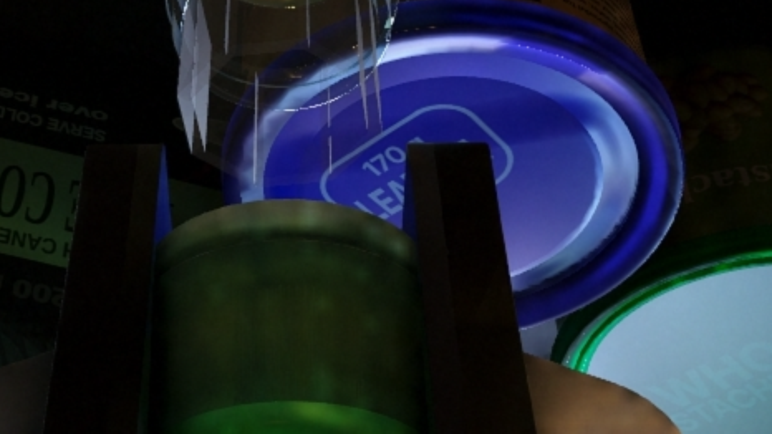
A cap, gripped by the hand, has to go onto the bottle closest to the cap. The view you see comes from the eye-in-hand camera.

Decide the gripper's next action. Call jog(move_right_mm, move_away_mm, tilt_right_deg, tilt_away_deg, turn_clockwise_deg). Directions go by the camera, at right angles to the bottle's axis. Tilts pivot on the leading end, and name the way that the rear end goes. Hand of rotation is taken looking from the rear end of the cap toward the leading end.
jog(-0.5, -1.8, -1, -10, 0)
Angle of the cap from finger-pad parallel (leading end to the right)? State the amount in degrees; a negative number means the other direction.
-1
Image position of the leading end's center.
(284, 277)
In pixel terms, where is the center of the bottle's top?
(280, 116)
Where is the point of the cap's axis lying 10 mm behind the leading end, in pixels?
(287, 377)
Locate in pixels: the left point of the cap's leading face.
(142, 278)
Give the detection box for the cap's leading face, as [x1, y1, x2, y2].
[143, 196, 429, 347]
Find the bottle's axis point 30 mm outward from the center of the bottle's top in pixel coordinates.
(279, 356)
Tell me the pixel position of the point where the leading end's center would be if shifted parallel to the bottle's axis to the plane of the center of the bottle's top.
(285, 129)
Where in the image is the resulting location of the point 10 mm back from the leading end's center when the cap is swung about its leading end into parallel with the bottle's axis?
(284, 366)
